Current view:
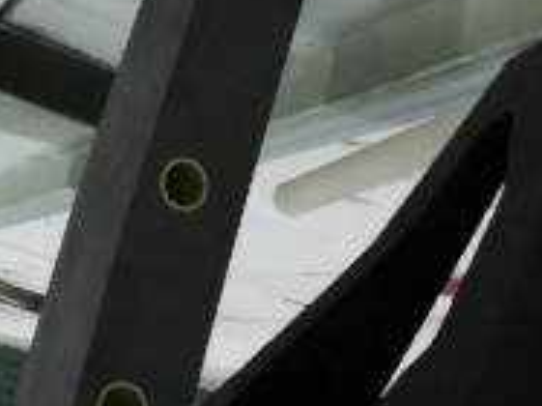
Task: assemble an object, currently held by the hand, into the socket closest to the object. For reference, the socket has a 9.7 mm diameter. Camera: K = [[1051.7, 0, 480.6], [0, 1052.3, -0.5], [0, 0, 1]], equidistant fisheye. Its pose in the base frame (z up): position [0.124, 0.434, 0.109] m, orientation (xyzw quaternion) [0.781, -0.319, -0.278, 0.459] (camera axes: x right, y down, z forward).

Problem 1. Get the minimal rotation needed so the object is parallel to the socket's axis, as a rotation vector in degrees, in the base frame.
[0, -4, -4]
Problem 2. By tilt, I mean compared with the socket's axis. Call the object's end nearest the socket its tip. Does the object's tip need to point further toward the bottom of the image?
No
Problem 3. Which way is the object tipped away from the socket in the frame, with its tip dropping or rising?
dropping
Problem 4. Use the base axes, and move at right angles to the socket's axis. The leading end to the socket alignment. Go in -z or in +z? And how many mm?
3.2 mm -z
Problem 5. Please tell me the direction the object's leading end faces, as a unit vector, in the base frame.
[-1.00, -0.07, 0.07]
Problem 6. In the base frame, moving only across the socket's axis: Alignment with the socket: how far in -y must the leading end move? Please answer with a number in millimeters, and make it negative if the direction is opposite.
-10.0
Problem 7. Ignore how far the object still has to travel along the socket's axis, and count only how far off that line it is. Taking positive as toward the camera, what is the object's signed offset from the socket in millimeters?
-7.4 mm
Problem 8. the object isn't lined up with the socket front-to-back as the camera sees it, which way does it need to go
forward, toward the camera
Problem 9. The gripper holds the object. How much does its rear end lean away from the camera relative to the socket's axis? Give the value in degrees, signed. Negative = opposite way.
-1
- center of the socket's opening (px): (184, 184)
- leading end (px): (288, 200)
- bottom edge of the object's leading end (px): (293, 217)
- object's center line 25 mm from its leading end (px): (352, 174)
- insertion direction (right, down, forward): [-0.64, 0.24, 0.73]
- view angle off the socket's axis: 25 deg
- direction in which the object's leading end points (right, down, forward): [-0.60, 0.33, 0.73]
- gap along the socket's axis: 29.7 mm
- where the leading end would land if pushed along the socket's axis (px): (221, 211)
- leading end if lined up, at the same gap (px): (247, 169)
